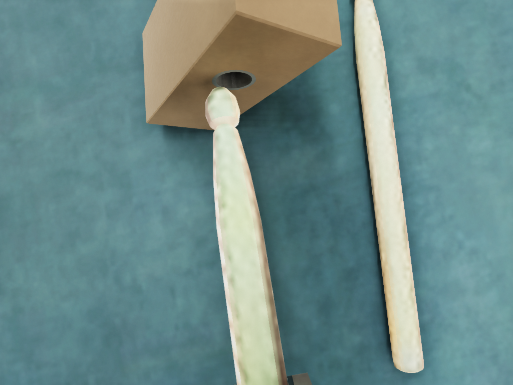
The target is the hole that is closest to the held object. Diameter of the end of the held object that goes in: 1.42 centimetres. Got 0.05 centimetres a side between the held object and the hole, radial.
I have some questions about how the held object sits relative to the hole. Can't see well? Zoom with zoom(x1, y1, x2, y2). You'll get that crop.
zoom(80, 30, 290, 240)
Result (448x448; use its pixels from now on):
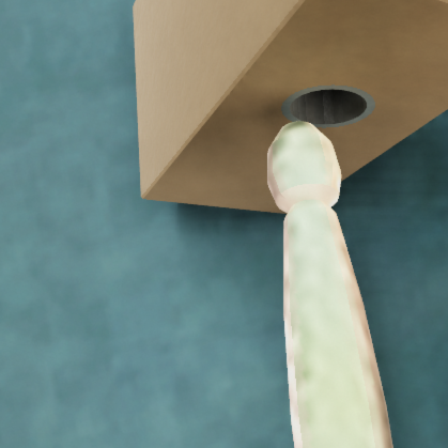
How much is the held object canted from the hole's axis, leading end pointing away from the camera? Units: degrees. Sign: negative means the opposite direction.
10
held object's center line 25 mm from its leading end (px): (314, 243)
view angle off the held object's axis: 56°
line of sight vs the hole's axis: 65°
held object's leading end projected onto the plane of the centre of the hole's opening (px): (295, 101)
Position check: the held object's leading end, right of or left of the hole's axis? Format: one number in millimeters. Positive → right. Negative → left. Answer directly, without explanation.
-6.4
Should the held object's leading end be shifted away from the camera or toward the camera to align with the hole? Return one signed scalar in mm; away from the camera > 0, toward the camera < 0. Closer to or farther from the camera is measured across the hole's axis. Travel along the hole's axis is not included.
3.2
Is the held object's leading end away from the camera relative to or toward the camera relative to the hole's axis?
toward
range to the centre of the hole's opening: 14.7 cm
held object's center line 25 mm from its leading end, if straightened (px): (305, 252)
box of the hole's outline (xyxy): [289, 89, 366, 124]
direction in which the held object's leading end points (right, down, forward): [-0.16, -0.95, 0.27]
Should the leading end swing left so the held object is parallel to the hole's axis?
no
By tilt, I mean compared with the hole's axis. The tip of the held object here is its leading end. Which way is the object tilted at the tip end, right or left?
Left
